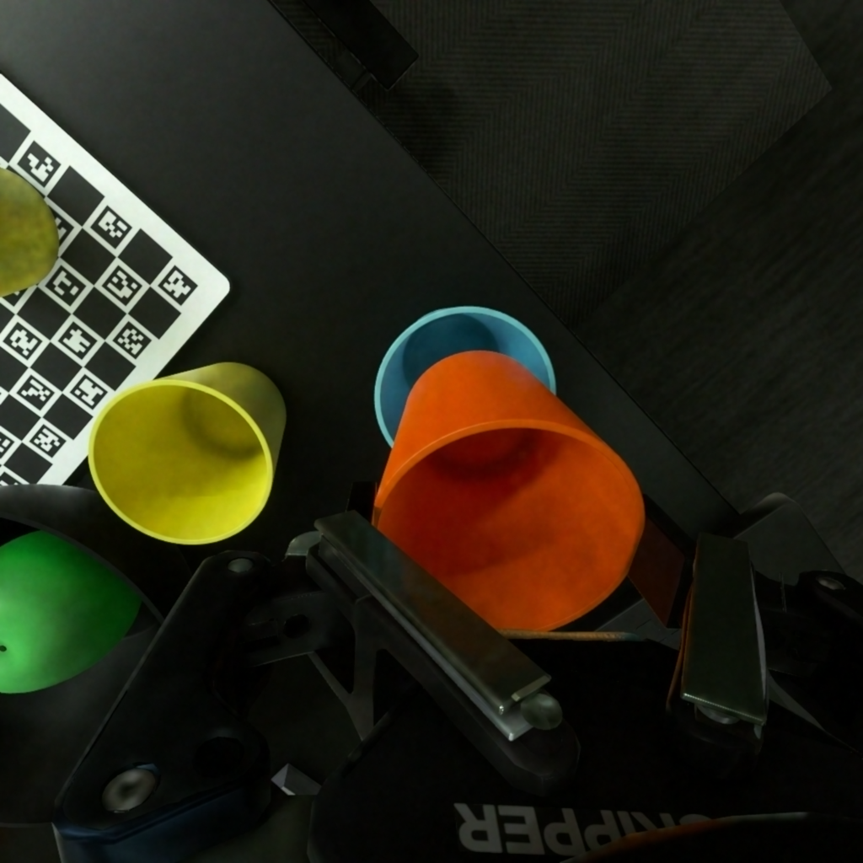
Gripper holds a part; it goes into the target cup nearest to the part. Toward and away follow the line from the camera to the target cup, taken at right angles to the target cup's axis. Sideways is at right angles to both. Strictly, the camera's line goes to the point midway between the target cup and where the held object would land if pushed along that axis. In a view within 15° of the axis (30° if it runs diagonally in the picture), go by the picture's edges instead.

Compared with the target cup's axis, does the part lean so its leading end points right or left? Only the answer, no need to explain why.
Right
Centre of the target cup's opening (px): (466, 399)
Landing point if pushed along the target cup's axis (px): (471, 408)
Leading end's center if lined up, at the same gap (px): (469, 406)
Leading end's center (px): (475, 416)
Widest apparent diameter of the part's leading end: 140 px
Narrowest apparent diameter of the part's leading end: 123 px

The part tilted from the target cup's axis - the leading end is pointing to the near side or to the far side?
Near side
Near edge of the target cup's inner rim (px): (434, 319)
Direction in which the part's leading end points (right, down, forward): [-0.04, -0.47, 0.88]

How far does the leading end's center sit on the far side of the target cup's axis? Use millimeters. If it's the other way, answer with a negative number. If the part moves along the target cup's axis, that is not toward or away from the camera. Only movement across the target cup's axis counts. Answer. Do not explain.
+4.8

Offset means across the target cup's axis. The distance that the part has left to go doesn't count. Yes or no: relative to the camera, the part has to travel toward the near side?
Yes
